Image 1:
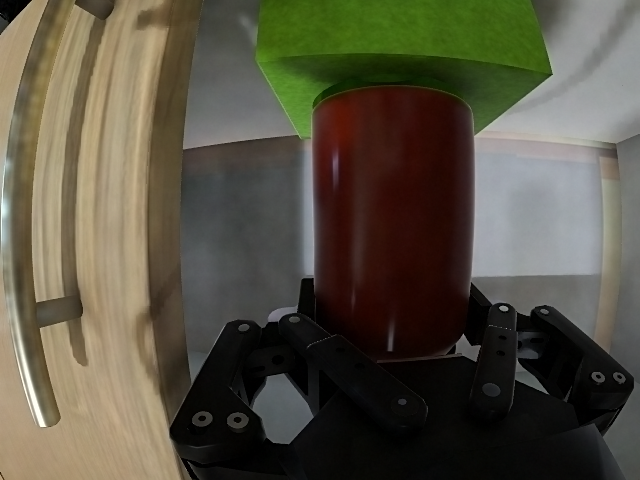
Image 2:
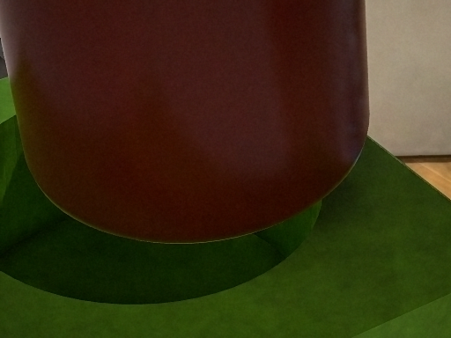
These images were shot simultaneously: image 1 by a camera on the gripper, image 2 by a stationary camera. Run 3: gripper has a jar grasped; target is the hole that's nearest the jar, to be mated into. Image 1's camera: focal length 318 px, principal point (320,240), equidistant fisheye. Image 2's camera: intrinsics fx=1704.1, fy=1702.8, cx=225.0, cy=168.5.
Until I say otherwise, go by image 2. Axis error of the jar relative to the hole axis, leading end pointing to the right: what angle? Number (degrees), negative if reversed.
6
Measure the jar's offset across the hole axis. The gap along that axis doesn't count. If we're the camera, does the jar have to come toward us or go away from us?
toward us
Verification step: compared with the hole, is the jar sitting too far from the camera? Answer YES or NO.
YES
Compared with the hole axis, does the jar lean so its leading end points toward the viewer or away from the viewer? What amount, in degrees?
4 deg away
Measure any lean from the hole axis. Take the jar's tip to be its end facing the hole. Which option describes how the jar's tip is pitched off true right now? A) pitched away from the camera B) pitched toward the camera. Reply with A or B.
A
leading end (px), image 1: (391,107)
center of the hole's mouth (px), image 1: (389,108)
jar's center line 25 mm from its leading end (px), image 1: (393,162)
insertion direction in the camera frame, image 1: [0.00, -1.00, -0.03]
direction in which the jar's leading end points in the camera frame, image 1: [-0.01, -0.99, -0.15]
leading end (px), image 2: (197,139)
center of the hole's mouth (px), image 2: (138,185)
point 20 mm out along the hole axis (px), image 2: (136,104)
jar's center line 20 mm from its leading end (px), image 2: (188,61)
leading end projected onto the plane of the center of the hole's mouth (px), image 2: (197,161)
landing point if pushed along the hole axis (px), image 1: (391,96)
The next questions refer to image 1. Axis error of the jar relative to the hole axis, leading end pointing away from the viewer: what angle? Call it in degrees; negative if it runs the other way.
-7
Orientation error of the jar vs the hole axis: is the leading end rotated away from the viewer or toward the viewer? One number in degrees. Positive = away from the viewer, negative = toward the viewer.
-7
